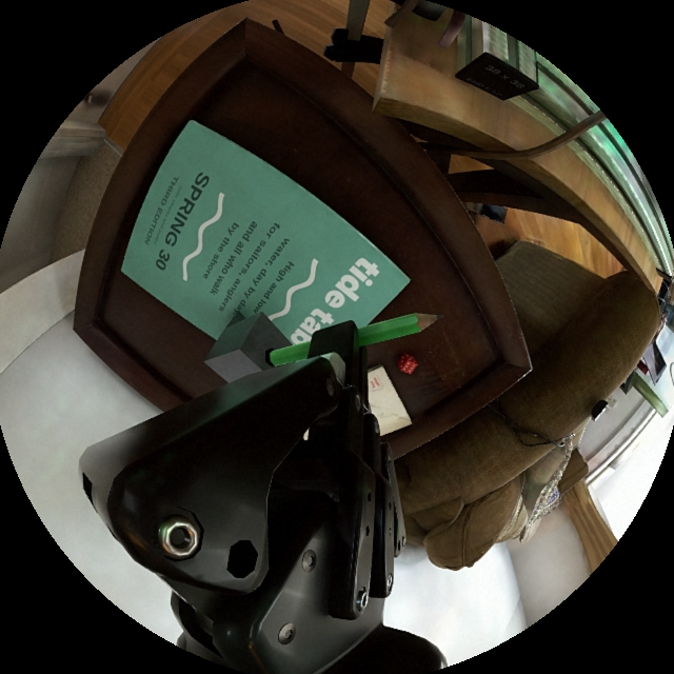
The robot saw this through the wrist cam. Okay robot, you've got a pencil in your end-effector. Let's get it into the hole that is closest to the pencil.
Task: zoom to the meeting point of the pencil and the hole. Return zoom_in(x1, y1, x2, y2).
zoom_in(200, 320, 310, 430)
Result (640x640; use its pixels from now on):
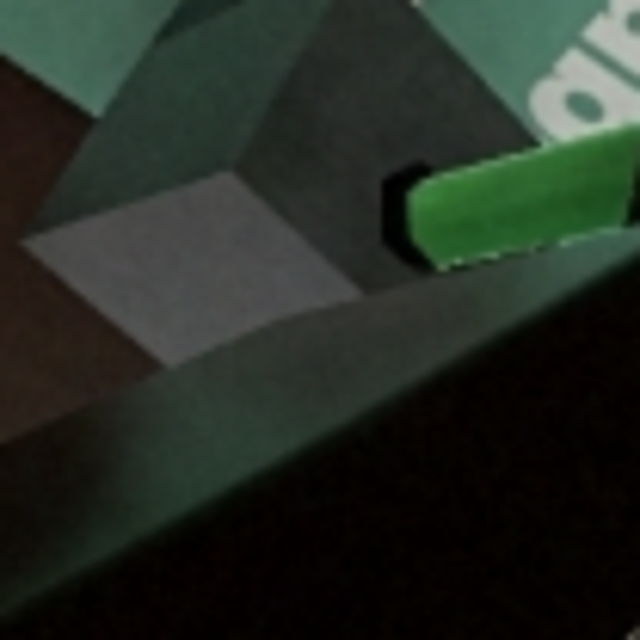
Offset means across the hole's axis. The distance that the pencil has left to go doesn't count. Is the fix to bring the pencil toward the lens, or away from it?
Away from the lens, 11 mm.
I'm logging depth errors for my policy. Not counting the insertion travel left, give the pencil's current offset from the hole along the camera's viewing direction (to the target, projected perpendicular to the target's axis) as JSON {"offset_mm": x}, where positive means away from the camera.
{"offset_mm": -11}
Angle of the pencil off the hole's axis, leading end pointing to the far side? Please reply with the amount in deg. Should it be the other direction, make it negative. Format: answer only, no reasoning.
-9.2
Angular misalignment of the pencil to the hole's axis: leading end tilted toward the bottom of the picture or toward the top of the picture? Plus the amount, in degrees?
0.0°
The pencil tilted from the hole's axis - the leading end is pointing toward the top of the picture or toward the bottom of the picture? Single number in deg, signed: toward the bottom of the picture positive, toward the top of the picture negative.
0.0
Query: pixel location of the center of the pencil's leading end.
[434, 222]
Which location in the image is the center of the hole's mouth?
[420, 217]
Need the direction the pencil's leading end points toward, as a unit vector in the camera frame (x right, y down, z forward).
[-0.90, 0.23, 0.36]
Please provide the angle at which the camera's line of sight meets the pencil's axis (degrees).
52.9°
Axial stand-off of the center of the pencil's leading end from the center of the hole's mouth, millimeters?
13 mm
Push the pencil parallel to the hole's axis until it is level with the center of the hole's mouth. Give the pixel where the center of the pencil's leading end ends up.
[347, 243]
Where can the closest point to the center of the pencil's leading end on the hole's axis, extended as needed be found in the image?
[507, 195]
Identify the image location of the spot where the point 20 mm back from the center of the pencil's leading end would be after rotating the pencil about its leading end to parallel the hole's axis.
[590, 183]
